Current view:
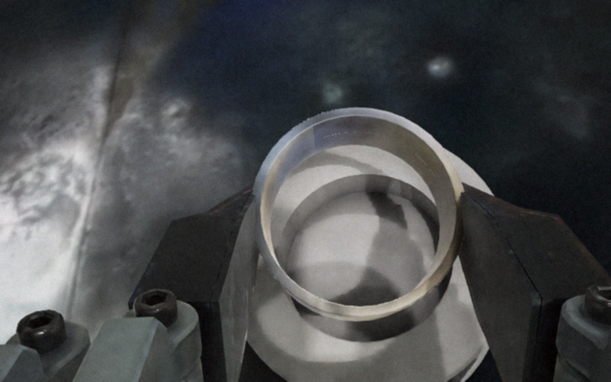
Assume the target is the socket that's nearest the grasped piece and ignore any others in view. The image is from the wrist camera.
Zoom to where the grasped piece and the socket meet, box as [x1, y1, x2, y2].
[160, 62, 480, 382]
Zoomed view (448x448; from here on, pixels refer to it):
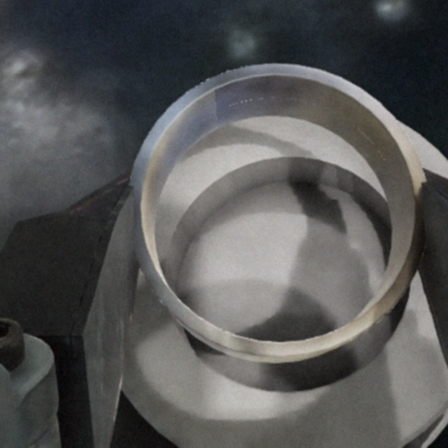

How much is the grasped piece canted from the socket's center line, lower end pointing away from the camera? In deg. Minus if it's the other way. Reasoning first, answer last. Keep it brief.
Lower end at [272, 229]
10 mm back along its center line: [274, 216]
If it were straight, that would be at [264, 205]
The difference has a component of 13.0 px closer to the camera
At about 5.86 px/mm, that's 13.0 / 5.86 = 2.2 mm
Its rear end leans asin(2.2 / 10) = 13° that way, so its lower end points farther from the camera
=> 13

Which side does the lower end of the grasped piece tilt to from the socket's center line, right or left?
left

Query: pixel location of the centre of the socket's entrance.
[284, 267]

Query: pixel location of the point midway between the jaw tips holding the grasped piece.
[271, 183]

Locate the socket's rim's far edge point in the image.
[250, 163]

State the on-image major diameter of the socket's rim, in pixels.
247 px

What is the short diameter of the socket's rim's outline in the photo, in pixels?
233 px

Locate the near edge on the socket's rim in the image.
[323, 386]

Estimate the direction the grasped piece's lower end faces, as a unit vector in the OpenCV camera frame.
[0.04, 0.25, 0.97]

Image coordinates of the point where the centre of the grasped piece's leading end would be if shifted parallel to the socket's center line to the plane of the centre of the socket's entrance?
[284, 265]

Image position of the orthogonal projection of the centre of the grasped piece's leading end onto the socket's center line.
[272, 231]
